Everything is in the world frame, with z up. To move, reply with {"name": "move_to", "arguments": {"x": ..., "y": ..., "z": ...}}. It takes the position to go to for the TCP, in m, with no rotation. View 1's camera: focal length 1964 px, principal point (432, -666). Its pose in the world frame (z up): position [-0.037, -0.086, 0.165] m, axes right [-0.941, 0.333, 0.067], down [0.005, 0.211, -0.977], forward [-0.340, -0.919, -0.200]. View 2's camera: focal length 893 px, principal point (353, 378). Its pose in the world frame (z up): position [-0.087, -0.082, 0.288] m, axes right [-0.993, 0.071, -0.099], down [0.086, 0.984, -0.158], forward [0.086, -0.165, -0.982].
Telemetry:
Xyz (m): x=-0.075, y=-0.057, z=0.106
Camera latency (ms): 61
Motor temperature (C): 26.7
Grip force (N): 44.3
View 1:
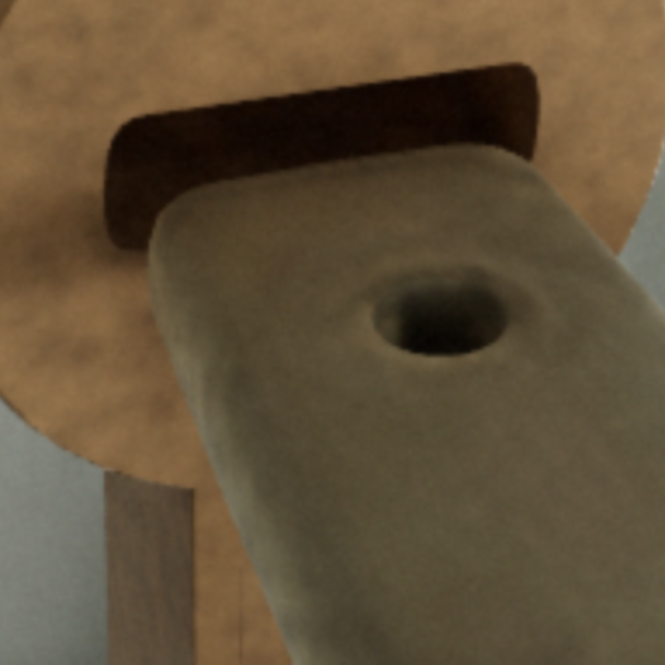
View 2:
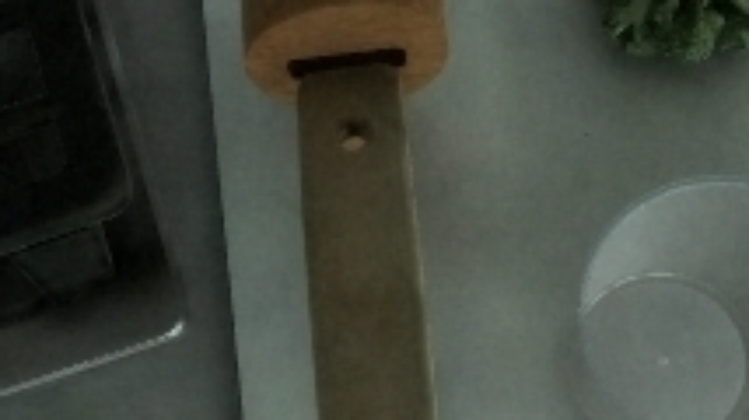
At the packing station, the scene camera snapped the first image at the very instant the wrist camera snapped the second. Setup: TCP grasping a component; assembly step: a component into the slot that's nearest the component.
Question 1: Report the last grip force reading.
44.3 N
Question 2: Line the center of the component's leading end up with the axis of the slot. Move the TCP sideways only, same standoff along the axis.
{"name": "move_to", "arguments": {"x": -0.075, "y": -0.057, "z": 0.109}}
